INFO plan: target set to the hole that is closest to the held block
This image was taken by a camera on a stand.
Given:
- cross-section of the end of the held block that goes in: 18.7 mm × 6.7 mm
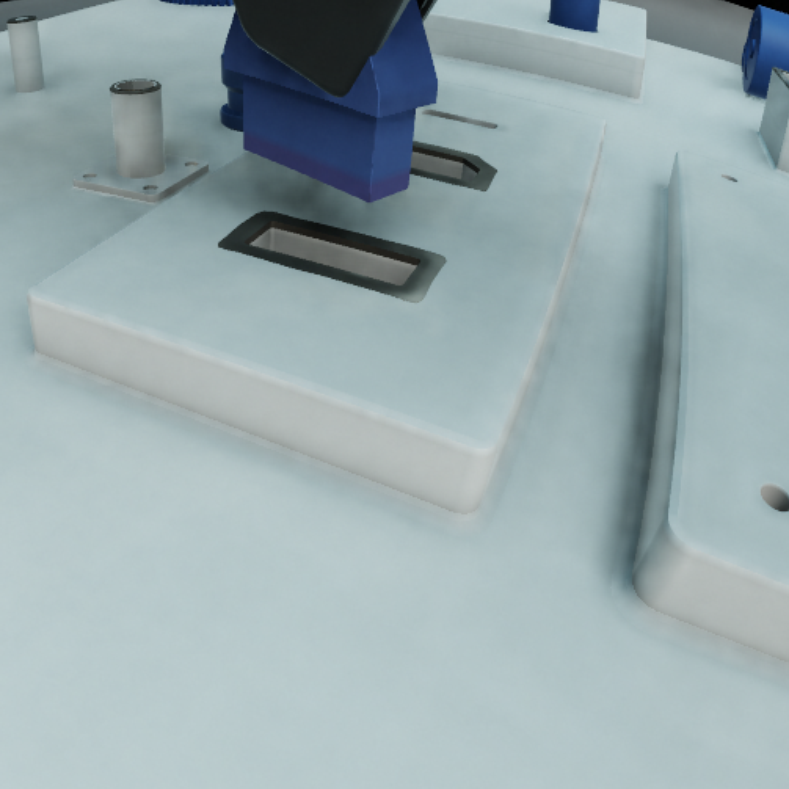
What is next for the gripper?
Turn the held block 19° counterclockwise, as seen from its top. Shift the held block 1.6 mm right and 1.1 mm closer to the camera. Then push it straight in.
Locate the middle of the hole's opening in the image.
[332, 250]
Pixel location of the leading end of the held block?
[322, 167]
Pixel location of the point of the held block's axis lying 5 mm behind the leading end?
[325, 124]
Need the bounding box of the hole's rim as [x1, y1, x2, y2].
[241, 220, 422, 287]
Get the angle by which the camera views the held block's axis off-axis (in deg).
69°
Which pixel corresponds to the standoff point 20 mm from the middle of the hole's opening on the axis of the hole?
[341, 78]
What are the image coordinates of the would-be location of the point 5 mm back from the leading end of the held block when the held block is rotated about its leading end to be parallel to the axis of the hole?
[324, 124]
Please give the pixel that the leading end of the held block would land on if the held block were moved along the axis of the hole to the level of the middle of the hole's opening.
[318, 245]
